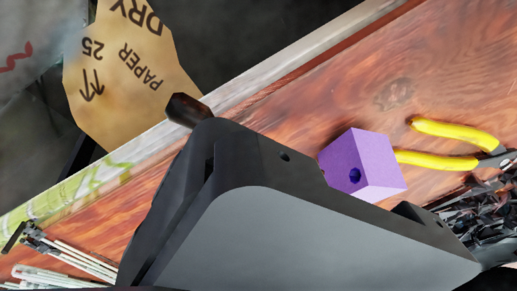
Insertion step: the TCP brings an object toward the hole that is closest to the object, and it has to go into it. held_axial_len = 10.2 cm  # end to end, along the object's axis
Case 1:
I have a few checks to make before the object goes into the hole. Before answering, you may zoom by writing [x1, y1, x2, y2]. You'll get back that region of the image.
[300, 140, 400, 240]
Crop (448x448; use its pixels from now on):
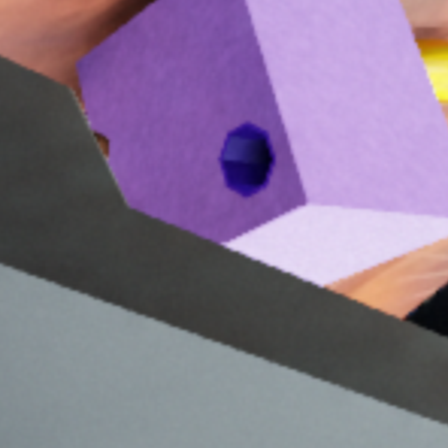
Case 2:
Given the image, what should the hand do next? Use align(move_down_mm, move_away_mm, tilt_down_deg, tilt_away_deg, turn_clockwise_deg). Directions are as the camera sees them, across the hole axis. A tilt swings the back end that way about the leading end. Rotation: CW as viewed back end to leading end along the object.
align(-2.3, -0.5, 17, -3, 0)
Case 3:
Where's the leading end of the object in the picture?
(92, 157)
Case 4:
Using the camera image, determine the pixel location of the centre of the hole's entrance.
(246, 159)
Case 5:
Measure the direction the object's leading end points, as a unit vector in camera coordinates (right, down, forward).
[0.86, 0.41, 0.30]
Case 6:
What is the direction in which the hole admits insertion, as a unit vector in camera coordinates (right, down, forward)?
[0.91, 0.13, 0.38]
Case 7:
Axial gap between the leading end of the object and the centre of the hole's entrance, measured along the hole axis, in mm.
28 mm
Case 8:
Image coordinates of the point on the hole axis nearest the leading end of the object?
(96, 142)
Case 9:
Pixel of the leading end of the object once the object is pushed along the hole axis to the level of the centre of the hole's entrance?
(243, 174)
